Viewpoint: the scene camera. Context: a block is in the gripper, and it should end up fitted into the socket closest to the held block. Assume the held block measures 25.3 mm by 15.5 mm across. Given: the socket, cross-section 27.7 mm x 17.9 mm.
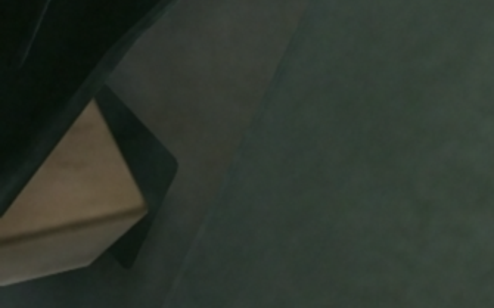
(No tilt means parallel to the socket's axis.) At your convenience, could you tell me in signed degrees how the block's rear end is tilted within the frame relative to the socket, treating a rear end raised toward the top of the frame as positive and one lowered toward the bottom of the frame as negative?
-4.9°
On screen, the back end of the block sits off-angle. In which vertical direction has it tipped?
Down
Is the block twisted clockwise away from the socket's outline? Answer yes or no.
Yes
